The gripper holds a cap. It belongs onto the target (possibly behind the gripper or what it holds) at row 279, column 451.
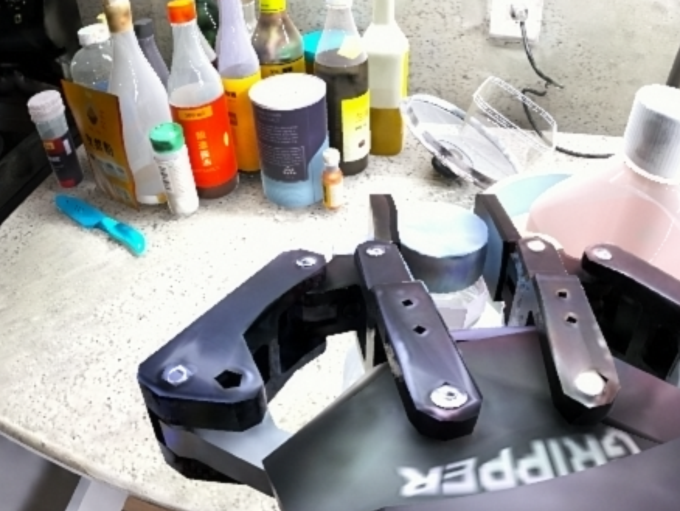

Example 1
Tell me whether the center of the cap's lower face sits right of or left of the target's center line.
Left

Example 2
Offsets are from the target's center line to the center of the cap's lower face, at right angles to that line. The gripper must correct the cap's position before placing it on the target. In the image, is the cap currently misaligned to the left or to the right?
To the left

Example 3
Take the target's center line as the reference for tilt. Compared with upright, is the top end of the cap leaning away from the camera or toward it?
away

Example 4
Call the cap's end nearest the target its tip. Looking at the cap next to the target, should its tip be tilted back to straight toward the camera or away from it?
Its tip should be tilted back away from the camera.

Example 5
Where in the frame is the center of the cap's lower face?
(434, 262)

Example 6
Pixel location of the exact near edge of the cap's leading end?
(429, 293)

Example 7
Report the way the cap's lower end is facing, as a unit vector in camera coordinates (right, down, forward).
[-0.02, 0.92, 0.40]

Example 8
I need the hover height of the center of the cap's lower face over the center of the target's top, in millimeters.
7.4

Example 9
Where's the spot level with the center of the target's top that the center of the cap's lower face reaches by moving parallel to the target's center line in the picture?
(432, 277)

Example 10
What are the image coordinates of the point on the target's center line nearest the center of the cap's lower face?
(454, 264)

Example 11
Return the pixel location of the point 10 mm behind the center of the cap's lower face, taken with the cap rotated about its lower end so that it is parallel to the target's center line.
(437, 240)
